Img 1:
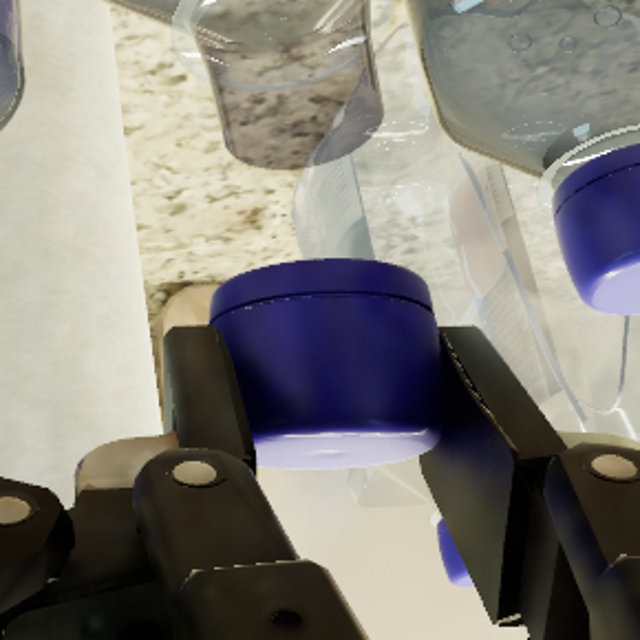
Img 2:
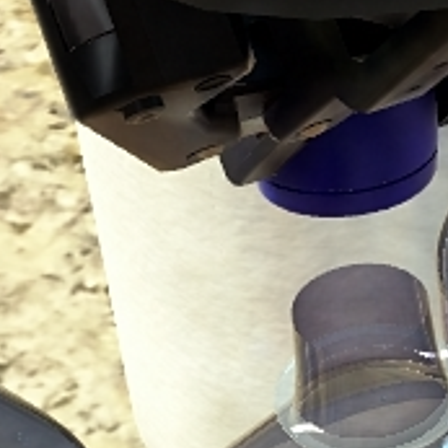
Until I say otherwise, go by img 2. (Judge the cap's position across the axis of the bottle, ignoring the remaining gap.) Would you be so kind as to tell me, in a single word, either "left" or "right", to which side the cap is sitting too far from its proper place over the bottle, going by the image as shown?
right

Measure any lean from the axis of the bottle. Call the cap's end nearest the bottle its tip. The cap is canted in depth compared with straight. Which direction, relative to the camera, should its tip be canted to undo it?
Away from the camera

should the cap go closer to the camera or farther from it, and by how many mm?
closer to the camera, 3 mm

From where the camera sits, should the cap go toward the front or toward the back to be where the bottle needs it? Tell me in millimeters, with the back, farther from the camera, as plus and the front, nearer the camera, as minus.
-3 mm
